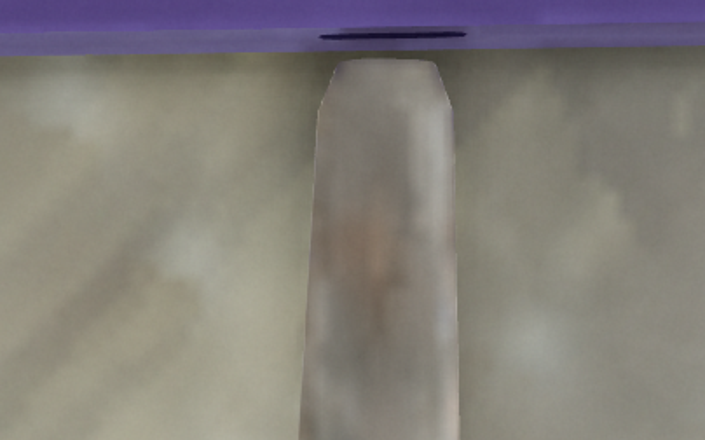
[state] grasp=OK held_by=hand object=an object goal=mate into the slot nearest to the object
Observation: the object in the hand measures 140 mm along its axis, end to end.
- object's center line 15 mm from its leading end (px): [382, 241]
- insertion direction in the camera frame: [-0.01, -1.00, -0.06]
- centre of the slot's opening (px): [392, 35]
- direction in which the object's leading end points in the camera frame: [0.02, -0.99, 0.13]
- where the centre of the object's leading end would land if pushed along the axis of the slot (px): [386, 31]

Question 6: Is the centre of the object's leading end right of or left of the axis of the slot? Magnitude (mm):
0 mm
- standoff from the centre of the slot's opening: 2 mm

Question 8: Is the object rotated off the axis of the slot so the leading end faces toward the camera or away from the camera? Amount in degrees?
11 degrees away

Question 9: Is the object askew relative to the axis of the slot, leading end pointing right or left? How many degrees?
1 degree right
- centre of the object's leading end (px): [386, 61]
